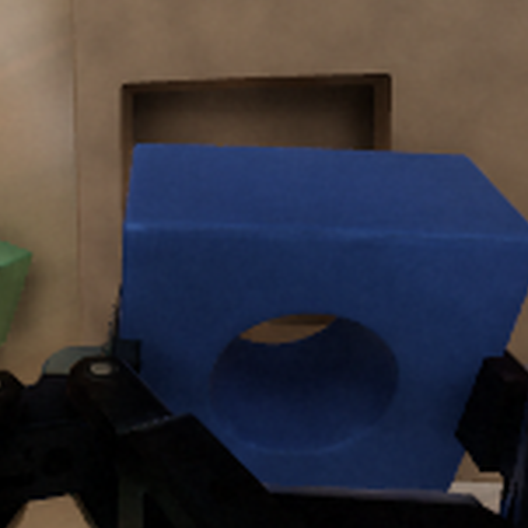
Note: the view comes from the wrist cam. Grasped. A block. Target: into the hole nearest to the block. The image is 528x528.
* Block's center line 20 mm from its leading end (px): [290, 334]
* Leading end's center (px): [278, 284]
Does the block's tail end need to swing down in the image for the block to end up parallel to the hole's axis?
No
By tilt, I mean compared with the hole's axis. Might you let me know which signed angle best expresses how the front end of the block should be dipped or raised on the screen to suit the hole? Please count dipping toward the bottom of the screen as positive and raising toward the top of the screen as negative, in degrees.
+26°
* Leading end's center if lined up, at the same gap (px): [254, 217]
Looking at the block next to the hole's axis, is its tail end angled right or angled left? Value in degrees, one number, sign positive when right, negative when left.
5
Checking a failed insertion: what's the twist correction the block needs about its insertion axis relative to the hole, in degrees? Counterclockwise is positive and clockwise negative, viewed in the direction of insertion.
5°
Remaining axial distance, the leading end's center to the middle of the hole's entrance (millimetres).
Unclear from nearly end-on: about 10 to 31 mm. A look from the side would help.
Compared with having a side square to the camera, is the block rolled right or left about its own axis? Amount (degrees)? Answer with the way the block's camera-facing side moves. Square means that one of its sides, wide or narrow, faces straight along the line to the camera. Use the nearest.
18 deg right
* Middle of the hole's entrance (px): [251, 212]
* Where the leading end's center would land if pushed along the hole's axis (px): [272, 270]
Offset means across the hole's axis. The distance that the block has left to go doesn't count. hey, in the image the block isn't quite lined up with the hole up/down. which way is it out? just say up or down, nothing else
down
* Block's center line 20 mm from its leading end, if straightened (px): [284, 298]
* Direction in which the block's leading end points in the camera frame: [0.04, -0.52, 0.85]
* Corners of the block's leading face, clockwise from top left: [131, 140], [470, 151], [395, 400], [128, 388]
